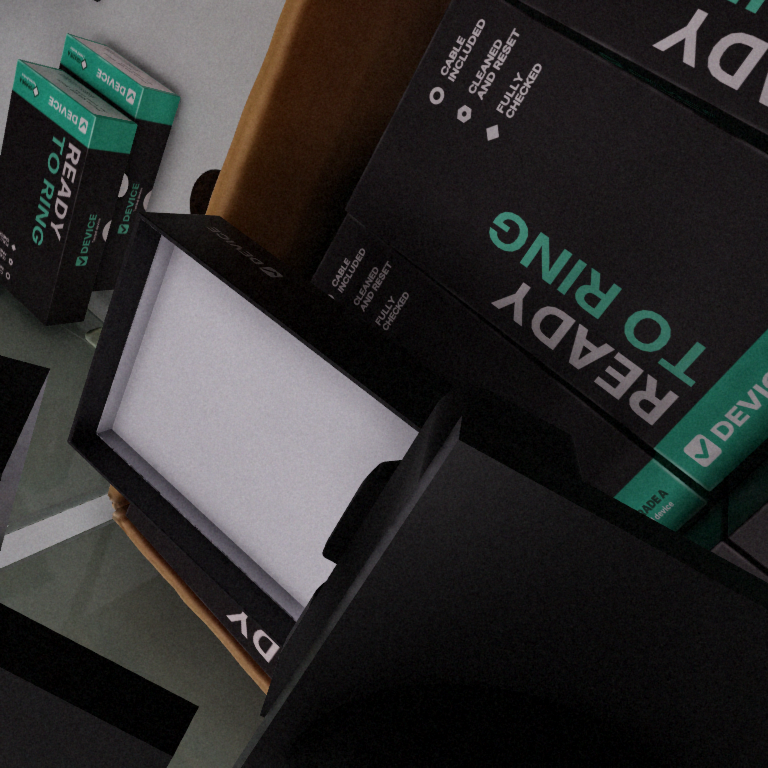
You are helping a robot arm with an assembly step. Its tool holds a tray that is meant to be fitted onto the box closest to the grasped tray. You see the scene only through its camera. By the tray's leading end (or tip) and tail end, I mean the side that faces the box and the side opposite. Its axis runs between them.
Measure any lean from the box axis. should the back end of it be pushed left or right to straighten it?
left
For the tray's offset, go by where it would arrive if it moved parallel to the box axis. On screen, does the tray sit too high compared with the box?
Yes
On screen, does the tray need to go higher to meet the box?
No
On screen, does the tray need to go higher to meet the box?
No
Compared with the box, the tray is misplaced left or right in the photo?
Left
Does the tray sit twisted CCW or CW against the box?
It sits twisted 4° CCW.
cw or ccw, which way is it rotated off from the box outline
ccw
